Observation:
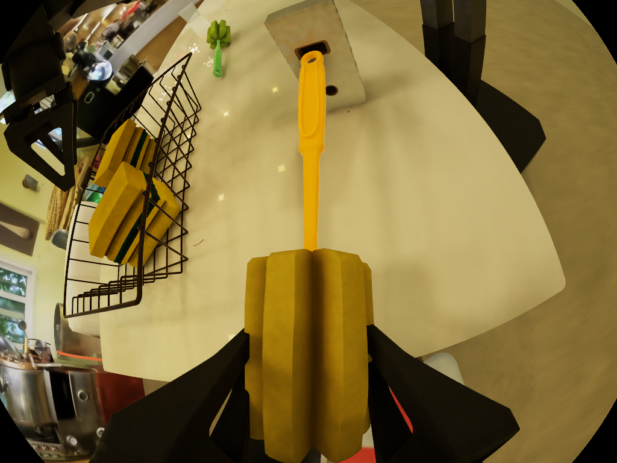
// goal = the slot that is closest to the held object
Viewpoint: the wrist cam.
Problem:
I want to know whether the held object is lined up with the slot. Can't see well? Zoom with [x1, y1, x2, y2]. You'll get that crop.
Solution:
[260, 20, 360, 120]
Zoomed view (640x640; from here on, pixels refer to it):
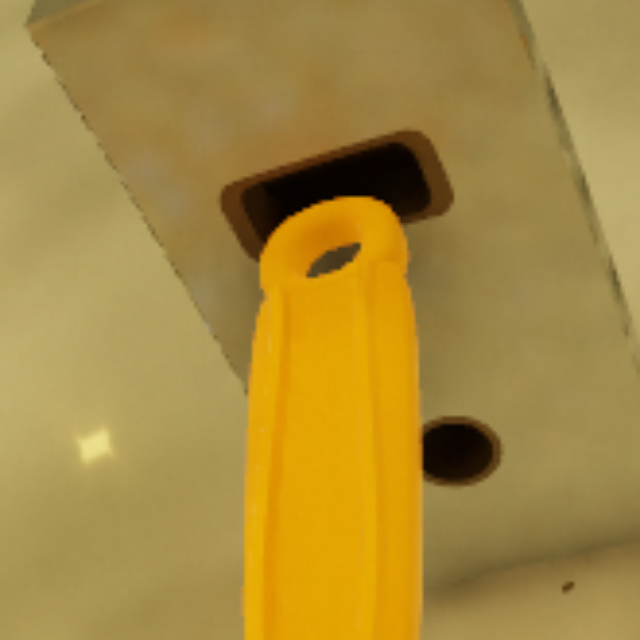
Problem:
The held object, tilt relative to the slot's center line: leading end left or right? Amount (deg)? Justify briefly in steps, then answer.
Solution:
Leading end at [333, 215]
50 mm back along its center line: [332, 439]
If it were straight, that would be at [328, 438]
The difference has a component of 3.9 px right
At about 9.64 px/mm, that's 3.9 / 9.64 = 0.4 mm
Its back end leans asin(0.4 / 50) = 0° that way
=> 0 deg
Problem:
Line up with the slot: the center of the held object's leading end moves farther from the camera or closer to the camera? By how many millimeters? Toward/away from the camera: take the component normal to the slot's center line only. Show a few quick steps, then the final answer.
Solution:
Leading end at [333, 215], slot at [336, 197]
Gap along the axis ≈ 1.4 mm
Pushed straight in, it lands at [333, 210]
Its miss has a component of 12.8 px farther from the camera
Scale that way ≈ 6.33 px/mm
Offset = 12.8 / 6.33 = 2.0 mm
=> closer, 2.0 mm
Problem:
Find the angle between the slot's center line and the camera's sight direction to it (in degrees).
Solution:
29 deg
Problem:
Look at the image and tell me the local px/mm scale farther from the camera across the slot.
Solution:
6.4
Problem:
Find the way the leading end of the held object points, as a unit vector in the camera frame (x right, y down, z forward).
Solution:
[0.01, -0.95, 0.31]
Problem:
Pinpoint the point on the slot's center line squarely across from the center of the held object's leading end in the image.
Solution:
[336, 202]
